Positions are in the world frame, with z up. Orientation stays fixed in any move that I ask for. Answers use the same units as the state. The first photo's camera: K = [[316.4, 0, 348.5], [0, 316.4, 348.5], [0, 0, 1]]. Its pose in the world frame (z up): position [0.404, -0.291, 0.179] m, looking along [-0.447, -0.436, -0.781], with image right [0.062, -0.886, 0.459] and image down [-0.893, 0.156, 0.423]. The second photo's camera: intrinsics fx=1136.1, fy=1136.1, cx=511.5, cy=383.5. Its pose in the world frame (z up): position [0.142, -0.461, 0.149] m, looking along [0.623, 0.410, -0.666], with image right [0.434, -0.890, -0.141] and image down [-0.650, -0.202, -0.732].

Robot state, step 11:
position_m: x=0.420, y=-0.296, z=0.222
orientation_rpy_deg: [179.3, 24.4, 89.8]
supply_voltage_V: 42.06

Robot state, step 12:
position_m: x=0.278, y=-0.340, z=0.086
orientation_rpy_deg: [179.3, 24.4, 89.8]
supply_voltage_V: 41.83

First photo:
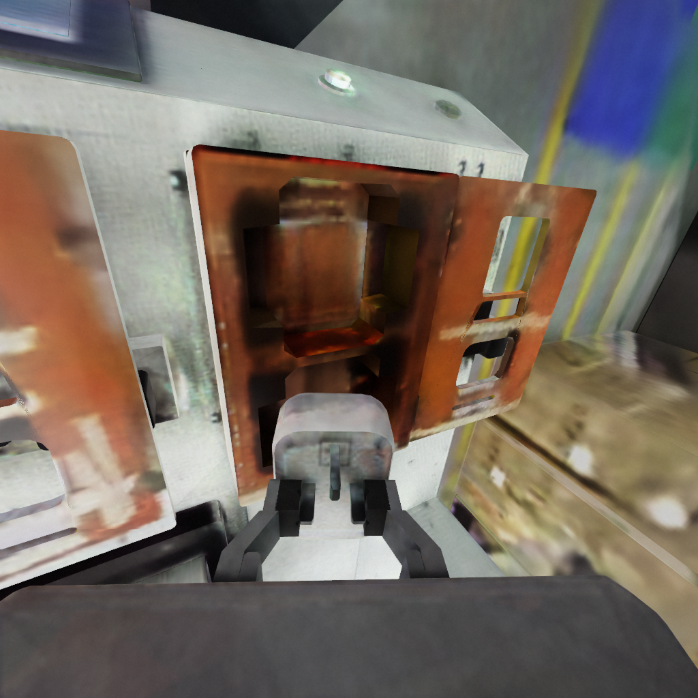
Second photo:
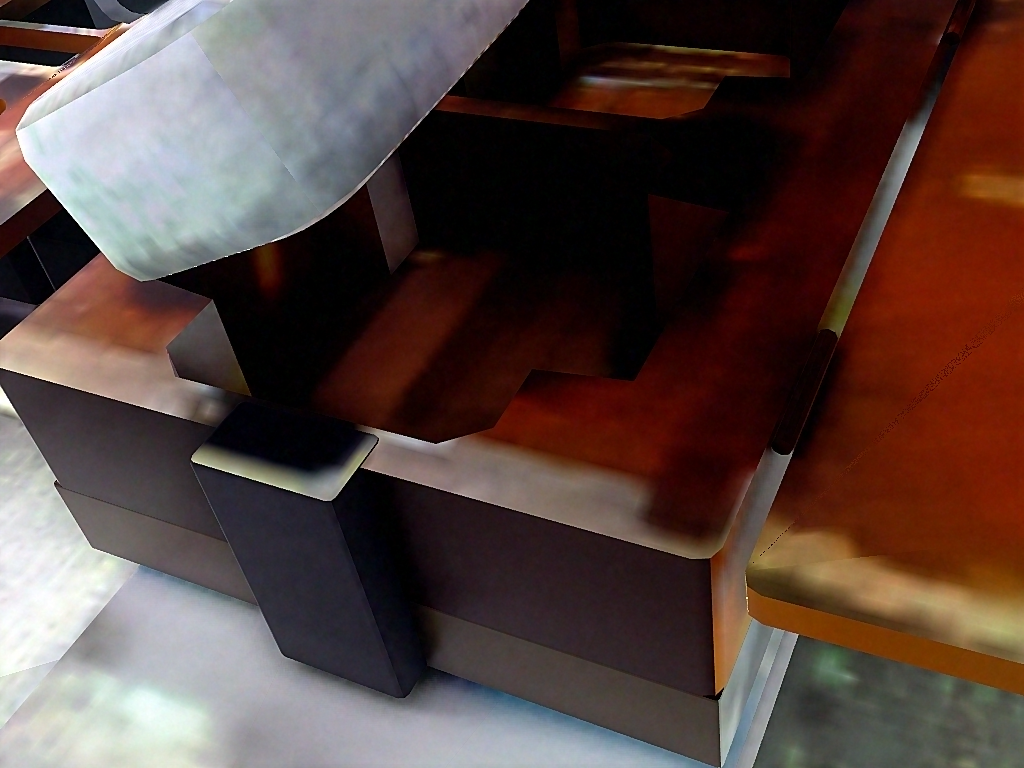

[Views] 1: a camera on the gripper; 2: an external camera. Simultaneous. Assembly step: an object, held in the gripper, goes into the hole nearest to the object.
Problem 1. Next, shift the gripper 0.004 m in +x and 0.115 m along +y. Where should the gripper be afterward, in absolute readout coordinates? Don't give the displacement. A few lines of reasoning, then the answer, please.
Now at x=0.278, y=-0.340, z=0.086
Move by x=0.004, y=0.115, z=0.000
x: 0.278 + 0.004 = 0.282
y: -0.340 + 0.115 = -0.225
z: 0.086 + 0.000 = 0.086
Answer: x=0.282, y=-0.225, z=0.086
